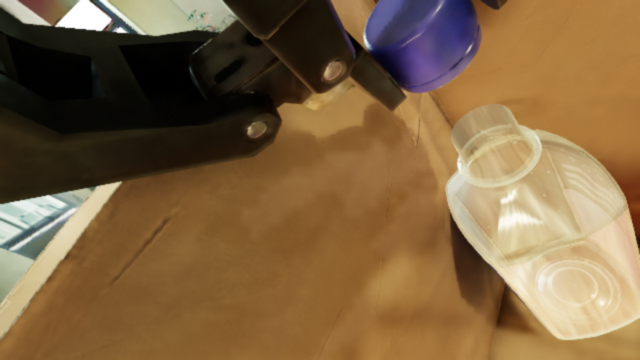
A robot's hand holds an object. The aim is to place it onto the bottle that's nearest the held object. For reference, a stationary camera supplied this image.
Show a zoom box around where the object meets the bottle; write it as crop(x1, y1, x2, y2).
crop(390, 0, 640, 250)
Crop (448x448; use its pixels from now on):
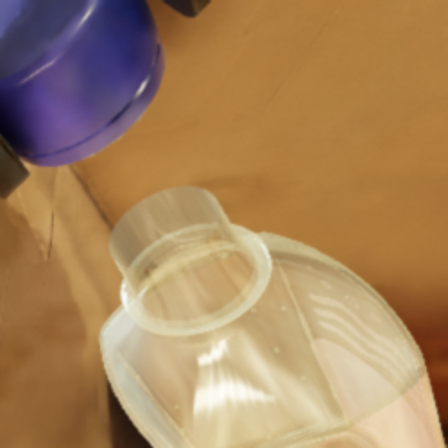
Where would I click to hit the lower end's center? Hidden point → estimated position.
(81, 98)
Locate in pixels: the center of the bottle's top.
(160, 226)
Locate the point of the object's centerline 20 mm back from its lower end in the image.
(25, 21)
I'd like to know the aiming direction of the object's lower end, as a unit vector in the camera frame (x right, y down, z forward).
[0.68, 0.37, 0.63]
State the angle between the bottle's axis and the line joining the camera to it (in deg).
47.5 degrees
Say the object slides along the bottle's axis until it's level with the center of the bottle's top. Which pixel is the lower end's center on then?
(157, 226)
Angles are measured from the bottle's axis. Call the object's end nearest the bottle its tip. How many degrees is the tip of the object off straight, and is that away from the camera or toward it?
11.1°, away from the camera
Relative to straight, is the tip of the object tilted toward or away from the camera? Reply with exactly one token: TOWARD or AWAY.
AWAY
